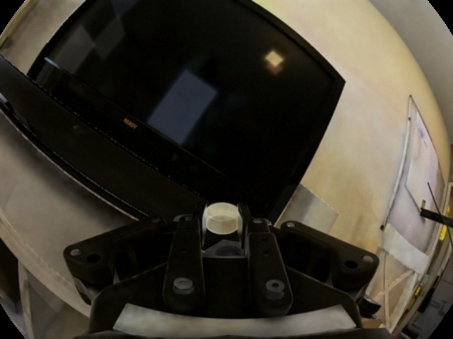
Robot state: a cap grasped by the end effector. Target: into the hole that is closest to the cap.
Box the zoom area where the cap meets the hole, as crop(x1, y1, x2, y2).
crop(160, 160, 300, 300)
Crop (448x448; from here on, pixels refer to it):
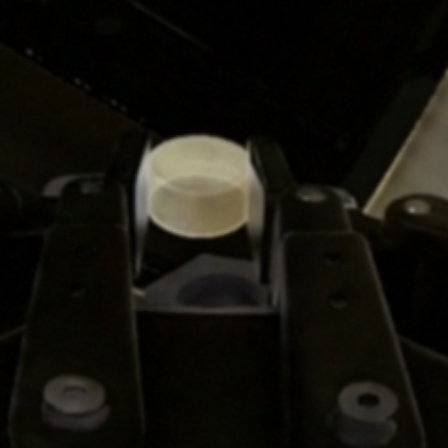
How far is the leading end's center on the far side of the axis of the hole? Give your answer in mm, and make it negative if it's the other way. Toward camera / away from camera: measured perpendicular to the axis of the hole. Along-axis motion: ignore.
-12.9
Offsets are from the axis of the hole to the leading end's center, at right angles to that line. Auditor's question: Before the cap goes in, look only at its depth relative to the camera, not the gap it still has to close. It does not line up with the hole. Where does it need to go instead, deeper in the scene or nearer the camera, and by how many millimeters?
Deeper in the scene, 12.9 mm
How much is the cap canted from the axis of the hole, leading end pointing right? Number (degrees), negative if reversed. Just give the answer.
-5
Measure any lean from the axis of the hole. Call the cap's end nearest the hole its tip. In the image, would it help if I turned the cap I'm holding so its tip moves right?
Yes
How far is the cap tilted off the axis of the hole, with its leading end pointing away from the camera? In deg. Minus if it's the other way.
1
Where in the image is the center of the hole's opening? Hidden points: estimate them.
(218, 302)
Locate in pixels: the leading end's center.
(199, 203)
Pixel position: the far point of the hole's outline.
(216, 273)
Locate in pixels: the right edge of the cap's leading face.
(252, 203)
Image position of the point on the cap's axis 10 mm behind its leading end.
(200, 171)
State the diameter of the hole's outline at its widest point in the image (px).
90 px
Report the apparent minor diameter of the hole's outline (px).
62 px
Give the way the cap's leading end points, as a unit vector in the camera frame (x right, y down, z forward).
[-0.04, 0.94, 0.34]
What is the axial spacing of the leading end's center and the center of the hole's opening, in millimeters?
49.6 mm
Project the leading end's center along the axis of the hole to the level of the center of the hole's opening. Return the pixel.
(209, 332)
